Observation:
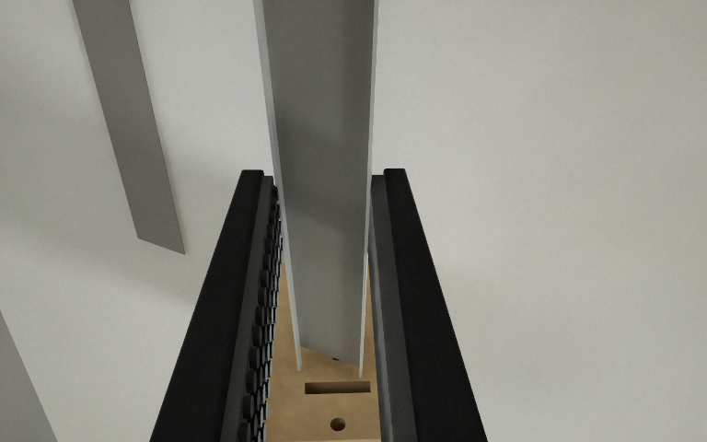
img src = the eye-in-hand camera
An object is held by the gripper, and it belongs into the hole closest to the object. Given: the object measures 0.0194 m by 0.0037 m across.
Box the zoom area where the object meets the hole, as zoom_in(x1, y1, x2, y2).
zoom_in(220, 142, 520, 442)
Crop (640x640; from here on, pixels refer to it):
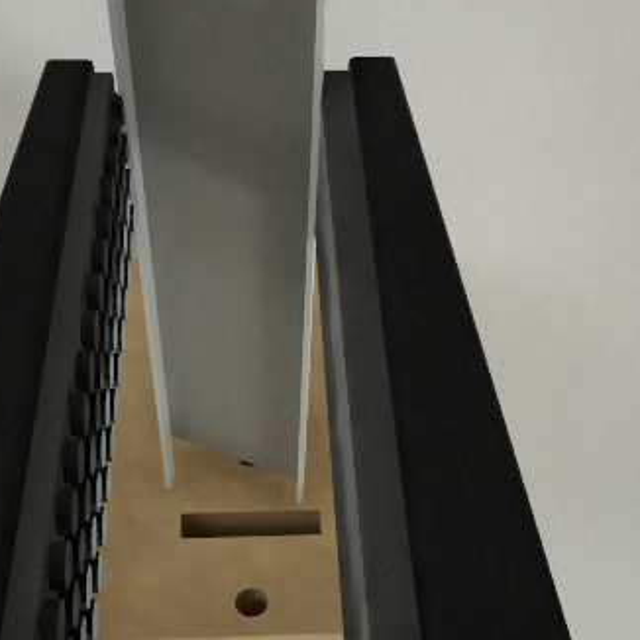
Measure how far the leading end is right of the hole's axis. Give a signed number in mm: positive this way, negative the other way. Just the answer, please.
-2.0
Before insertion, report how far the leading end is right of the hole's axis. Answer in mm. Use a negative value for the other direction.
-2.0
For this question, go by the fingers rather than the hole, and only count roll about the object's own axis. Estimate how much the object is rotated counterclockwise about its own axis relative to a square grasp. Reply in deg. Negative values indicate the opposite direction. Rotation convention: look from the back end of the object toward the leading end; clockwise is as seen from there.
-8
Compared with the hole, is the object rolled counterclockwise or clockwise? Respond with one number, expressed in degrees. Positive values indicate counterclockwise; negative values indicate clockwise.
-8
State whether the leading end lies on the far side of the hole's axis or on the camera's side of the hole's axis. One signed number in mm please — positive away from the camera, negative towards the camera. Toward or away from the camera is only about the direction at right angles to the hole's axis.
+3.2
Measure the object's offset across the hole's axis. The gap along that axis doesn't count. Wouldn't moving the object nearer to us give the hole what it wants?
Yes
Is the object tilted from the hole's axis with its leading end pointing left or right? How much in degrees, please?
0°
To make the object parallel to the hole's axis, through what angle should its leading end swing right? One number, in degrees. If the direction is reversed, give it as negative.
0
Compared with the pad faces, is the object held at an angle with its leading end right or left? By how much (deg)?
0°
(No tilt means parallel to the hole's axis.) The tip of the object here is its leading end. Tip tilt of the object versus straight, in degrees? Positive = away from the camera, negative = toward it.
+14°
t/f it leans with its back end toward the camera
true
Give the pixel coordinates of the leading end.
(235, 484)
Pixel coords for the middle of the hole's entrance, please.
(251, 523)
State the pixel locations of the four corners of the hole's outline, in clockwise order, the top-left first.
(181, 513), (320, 509), (322, 534), (179, 538)
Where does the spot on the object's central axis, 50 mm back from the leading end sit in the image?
(227, 263)
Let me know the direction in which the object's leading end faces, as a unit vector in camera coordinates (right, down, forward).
[-0.01, 0.69, 0.72]
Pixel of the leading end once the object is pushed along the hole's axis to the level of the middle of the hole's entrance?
(236, 507)
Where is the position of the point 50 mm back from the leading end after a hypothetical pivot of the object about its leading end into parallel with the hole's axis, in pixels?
(222, 194)
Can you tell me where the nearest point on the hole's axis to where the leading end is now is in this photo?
(250, 500)
